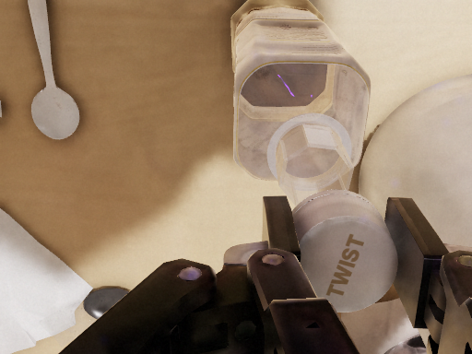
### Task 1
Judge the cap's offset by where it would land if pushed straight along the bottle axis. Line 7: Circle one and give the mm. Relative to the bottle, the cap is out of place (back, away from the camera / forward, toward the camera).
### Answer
Back, away from the camera, 8 mm
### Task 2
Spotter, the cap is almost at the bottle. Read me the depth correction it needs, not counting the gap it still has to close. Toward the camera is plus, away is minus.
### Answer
+8 mm
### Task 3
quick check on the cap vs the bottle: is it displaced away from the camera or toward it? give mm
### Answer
away from the camera, 8 mm
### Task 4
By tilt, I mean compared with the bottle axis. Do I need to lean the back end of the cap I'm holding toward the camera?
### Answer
No.
